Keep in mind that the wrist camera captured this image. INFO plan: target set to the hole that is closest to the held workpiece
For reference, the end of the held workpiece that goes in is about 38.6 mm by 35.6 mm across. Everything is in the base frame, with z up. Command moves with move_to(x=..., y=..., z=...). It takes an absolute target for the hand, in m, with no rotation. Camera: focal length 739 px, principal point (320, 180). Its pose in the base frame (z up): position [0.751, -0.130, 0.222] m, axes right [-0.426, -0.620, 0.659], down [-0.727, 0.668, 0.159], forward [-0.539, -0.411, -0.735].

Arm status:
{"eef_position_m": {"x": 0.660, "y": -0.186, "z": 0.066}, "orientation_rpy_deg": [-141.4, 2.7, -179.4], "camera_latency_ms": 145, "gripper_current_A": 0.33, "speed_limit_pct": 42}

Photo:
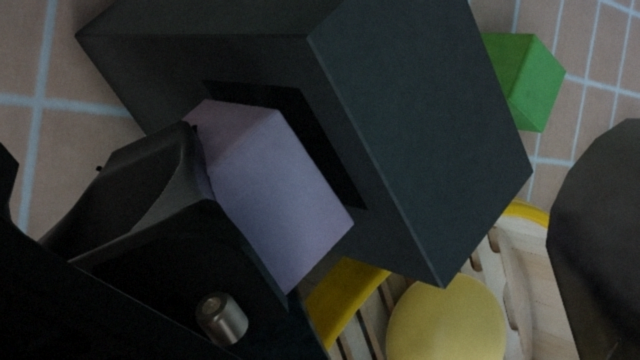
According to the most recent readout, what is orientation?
[-141.4, 2.7, -179.4]
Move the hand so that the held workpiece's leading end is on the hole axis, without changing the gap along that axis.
move_to(x=0.663, y=-0.186, z=0.067)
